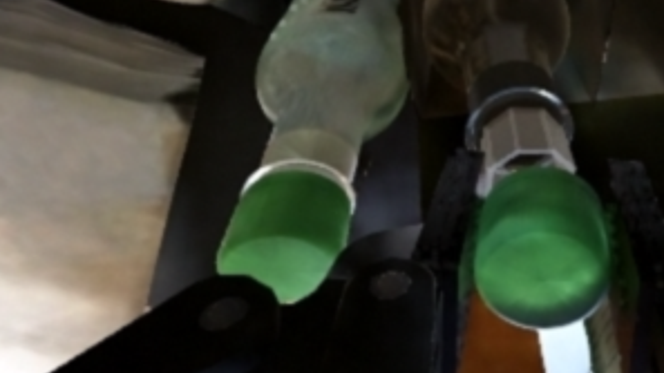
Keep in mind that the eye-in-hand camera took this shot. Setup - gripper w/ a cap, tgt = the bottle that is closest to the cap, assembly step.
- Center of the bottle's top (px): x=529, y=182
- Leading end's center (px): x=542, y=217
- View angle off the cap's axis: 39 degrees
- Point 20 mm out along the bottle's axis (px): x=547, y=265
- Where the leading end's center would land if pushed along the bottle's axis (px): x=538, y=197

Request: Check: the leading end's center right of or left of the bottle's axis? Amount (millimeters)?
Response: Right, 1 mm

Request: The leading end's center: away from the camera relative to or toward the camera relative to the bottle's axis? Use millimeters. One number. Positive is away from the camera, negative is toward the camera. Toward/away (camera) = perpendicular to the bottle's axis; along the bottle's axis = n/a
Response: 5

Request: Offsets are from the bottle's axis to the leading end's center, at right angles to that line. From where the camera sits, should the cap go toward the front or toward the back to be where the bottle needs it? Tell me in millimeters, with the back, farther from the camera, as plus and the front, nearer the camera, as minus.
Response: -5 mm

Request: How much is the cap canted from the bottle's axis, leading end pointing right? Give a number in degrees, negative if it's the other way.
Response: 8

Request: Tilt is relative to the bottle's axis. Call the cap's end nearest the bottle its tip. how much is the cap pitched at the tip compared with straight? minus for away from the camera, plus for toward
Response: -13°

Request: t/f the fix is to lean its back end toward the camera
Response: false
